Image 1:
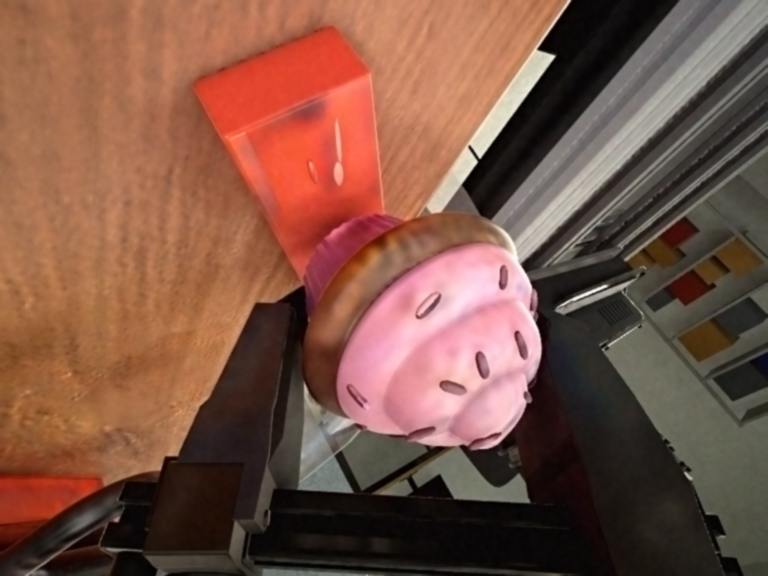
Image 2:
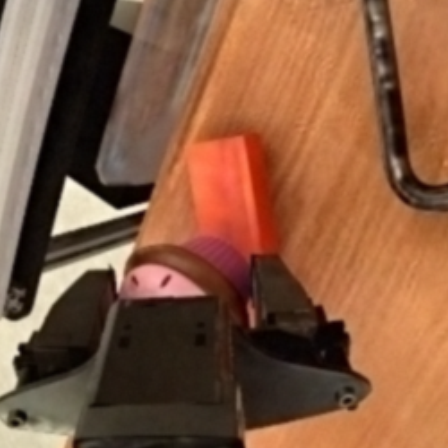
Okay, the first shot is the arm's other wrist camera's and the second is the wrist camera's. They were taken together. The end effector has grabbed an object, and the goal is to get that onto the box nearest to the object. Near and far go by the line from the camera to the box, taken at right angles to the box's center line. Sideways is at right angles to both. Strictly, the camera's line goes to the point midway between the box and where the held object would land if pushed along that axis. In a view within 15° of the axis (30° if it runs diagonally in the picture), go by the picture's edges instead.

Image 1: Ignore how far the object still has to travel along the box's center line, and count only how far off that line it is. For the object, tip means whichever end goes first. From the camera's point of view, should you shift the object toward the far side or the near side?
The far side
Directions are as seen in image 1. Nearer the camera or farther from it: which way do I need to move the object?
Farther from it.
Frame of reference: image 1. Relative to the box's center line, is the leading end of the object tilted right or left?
Left
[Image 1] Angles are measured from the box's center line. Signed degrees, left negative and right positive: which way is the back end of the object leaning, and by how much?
+8.0°
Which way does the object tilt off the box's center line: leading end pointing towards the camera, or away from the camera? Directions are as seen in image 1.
Away
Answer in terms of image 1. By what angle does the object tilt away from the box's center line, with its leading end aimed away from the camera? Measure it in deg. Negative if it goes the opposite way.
18.5
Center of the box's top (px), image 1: (340, 239)
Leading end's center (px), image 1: (357, 267)
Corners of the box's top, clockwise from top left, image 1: (220, 139), (373, 69), (393, 284), (323, 322)
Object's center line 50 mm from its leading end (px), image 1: (499, 421)
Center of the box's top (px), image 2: (231, 254)
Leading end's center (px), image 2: (219, 267)
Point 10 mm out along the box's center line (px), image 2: (219, 260)
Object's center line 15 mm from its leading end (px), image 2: (199, 290)
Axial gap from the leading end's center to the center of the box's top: 11 mm
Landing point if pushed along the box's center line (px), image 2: (232, 260)
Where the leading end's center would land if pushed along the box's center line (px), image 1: (338, 235)
